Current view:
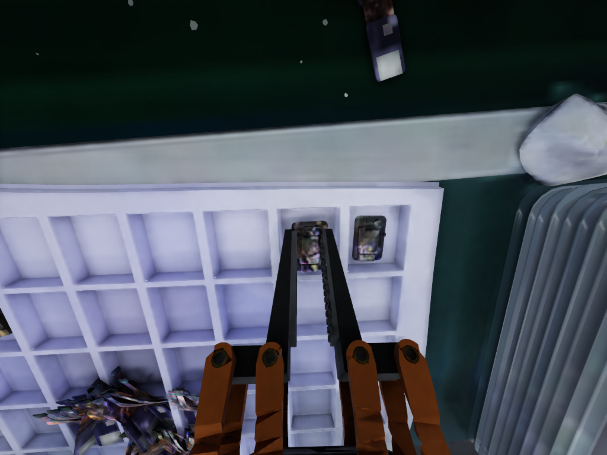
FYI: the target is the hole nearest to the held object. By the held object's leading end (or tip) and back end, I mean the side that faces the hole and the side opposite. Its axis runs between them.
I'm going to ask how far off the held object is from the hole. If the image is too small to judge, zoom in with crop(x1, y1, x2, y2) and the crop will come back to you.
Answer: crop(250, 160, 390, 300)
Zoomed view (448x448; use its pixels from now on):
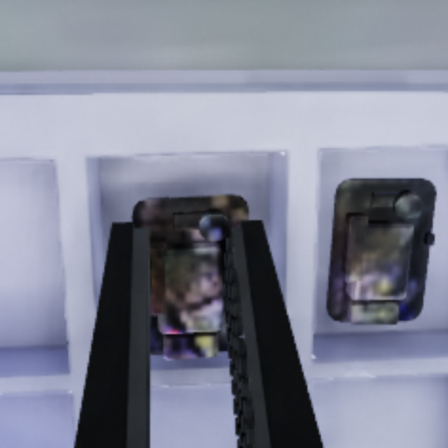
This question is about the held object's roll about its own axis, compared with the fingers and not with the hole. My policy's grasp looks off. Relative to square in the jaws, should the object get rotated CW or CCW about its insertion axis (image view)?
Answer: CW
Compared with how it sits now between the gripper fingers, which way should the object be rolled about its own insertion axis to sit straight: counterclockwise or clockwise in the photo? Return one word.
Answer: clockwise
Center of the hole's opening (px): (189, 266)
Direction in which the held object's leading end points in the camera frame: [-0.04, -0.33, 0.94]
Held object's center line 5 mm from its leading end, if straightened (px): (194, 284)
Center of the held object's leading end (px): (192, 276)
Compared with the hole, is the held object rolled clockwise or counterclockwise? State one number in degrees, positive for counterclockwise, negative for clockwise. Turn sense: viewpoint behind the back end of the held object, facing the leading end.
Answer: 1
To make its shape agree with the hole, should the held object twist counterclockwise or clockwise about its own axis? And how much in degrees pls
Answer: 1° clockwise
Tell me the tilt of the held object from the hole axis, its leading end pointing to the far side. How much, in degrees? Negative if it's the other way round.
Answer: -4
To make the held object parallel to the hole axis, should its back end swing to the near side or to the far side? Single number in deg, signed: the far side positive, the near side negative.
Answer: -4
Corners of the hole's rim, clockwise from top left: (85, 156), (288, 149), (284, 364), (98, 373)
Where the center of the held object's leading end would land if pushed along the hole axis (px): (190, 266)
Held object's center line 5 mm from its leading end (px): (194, 286)
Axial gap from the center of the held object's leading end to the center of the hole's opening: 7 mm
